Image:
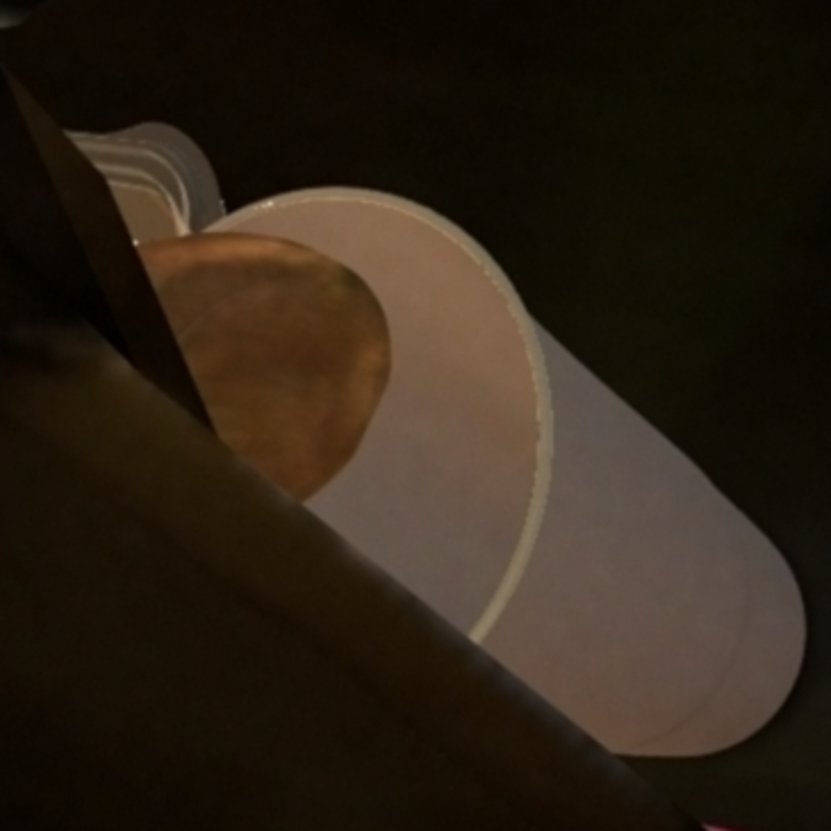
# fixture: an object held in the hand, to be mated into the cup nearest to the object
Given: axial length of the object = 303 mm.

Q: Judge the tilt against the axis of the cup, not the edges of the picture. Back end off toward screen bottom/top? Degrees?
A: Toward screen bottom, 8°
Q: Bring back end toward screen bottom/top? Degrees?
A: Toward screen top, 8°
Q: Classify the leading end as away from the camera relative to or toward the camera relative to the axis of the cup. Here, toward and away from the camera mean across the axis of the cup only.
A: Toward
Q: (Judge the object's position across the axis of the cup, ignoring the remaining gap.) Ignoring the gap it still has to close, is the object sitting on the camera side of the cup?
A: Yes
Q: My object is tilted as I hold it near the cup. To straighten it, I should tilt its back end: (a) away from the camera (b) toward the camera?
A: a
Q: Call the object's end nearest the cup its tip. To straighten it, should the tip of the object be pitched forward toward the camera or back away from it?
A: The tip should be pitched forward toward the camera.
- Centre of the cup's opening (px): (283, 455)
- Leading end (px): (360, 410)
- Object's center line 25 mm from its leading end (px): (288, 400)
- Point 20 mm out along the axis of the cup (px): (216, 426)
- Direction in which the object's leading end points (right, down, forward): [0.55, 0.11, 0.83]
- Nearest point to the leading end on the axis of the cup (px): (276, 452)
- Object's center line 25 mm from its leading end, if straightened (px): (277, 370)
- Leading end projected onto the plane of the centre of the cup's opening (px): (367, 413)
